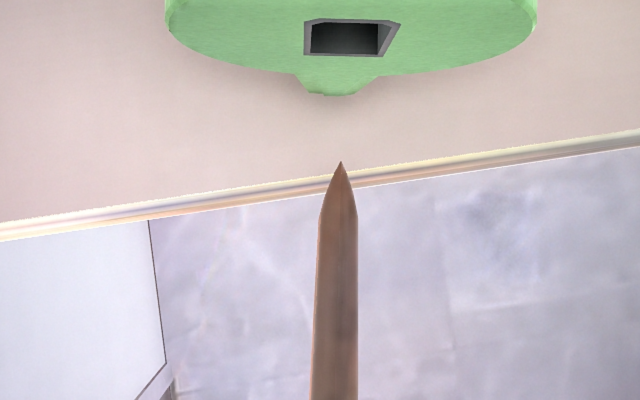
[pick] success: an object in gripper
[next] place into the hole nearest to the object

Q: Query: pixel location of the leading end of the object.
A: (338, 166)
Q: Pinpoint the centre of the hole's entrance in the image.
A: (347, 39)
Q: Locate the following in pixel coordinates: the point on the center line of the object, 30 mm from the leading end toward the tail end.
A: (333, 369)
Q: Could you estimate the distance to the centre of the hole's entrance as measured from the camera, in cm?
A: 8.9 cm
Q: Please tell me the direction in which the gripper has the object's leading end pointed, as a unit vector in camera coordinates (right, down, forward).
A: [0.03, -0.99, 0.10]
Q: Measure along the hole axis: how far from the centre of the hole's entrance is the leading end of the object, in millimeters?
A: 18 mm
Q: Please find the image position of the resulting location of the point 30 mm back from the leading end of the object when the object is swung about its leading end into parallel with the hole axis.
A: (335, 365)
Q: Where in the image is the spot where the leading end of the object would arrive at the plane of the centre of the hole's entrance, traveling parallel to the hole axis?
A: (340, 44)
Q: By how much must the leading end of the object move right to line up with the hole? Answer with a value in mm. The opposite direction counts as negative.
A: +1
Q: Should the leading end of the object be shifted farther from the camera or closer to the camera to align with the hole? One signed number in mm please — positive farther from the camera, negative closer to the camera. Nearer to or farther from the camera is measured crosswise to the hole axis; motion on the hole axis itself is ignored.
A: -3
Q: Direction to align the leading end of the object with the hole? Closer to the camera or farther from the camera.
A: closer
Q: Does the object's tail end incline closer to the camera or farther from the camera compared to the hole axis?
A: closer
